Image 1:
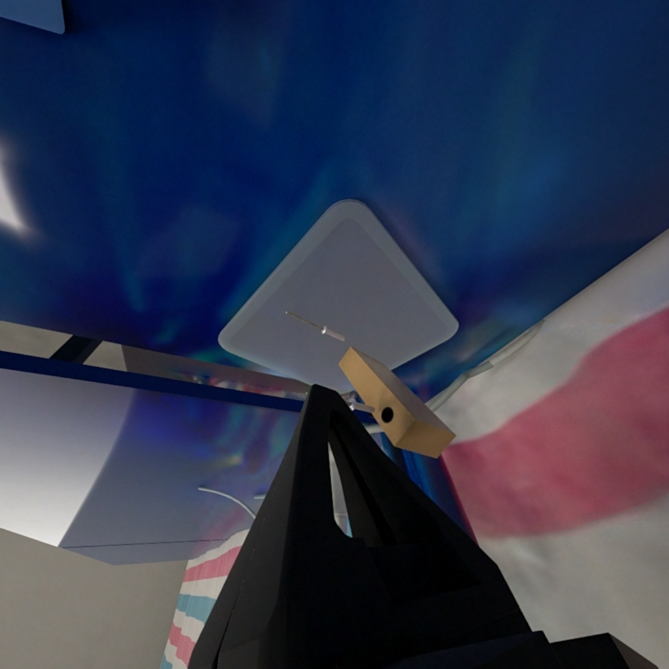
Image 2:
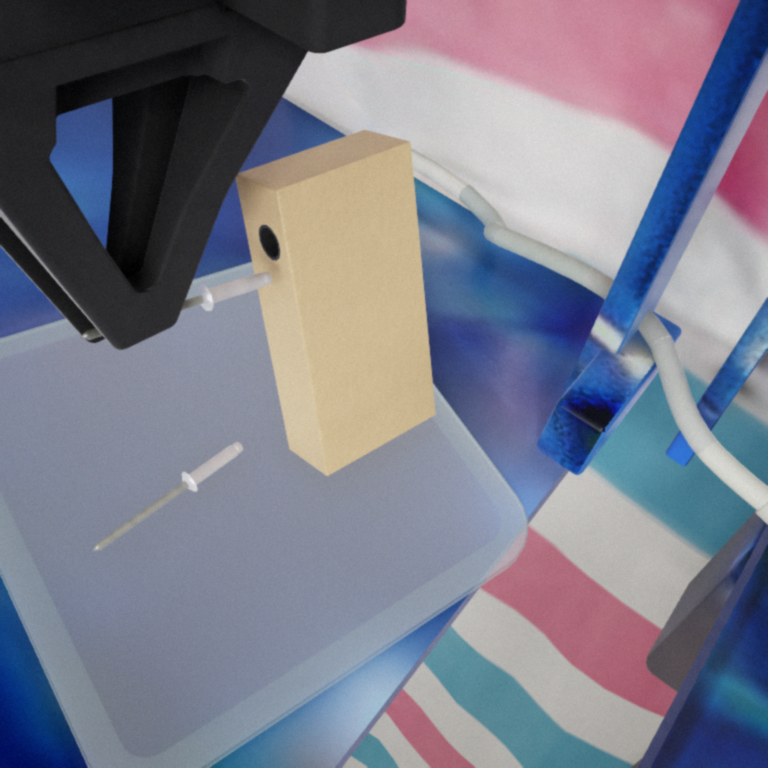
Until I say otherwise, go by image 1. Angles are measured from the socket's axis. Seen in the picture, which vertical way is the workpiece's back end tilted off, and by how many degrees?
Down, 4.2°
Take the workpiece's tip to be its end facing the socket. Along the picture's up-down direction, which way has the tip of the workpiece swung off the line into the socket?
Upward
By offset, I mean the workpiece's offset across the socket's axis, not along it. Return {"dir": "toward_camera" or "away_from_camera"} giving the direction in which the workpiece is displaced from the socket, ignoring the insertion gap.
{"dir": "away_from_camera"}
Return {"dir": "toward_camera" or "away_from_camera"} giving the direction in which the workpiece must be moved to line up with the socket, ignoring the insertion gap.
{"dir": "toward_camera"}
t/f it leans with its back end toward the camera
true
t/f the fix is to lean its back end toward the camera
false
